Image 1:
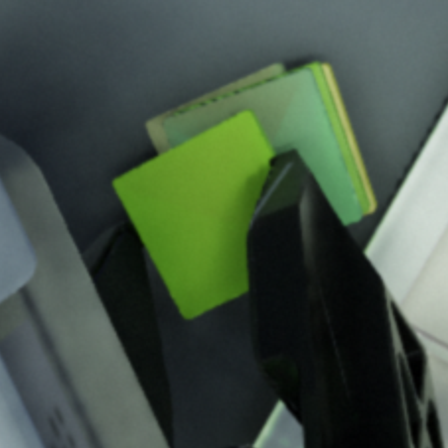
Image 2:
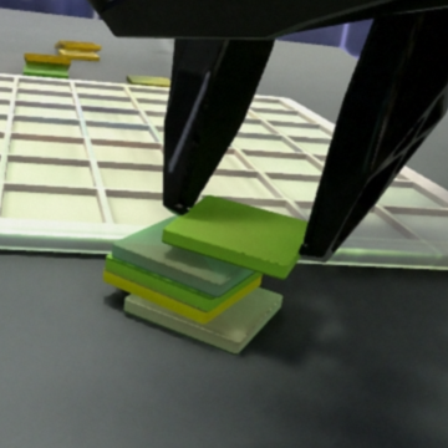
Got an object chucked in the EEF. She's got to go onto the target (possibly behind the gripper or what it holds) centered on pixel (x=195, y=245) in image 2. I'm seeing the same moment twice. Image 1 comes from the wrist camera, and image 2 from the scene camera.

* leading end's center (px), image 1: [219, 213]
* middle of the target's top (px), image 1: [260, 170]
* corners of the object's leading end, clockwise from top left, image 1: [116, 178], [252, 106], [327, 250], [189, 315]
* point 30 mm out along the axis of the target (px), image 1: [227, 209]
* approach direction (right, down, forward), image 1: [0.20, -0.23, 0.95]
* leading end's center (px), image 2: [240, 239]
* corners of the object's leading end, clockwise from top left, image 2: [160, 242], [206, 206], [315, 236], [284, 281]
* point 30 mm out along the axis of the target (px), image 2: [215, 111]
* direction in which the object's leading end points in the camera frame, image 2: [-0.10, 0.93, 0.36]
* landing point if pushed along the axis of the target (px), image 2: [238, 252]
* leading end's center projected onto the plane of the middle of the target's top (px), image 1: [223, 210]
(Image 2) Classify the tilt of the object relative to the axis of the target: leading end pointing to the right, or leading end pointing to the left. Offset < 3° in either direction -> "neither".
neither
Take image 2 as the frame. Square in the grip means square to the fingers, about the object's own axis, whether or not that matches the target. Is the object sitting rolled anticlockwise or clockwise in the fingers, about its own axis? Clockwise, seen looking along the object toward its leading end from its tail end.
anticlockwise
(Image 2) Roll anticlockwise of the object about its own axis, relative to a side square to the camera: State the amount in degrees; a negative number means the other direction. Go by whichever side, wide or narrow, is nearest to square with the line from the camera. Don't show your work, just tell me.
-14
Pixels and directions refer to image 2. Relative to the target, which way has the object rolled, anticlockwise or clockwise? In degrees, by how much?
anticlockwise, 8°
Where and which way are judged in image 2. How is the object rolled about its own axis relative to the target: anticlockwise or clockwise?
anticlockwise
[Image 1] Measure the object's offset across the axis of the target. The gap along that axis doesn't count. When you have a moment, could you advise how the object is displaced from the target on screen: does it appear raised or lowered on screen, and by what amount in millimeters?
Lowered, 7.1 mm
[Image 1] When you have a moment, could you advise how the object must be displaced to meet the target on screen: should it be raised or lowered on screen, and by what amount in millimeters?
Raised, 7.1 mm
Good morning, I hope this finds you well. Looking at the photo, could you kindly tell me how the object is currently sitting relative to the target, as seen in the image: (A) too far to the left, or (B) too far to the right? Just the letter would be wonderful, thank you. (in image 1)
A
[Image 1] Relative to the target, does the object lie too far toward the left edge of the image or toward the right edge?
It lies too far toward the left edge.
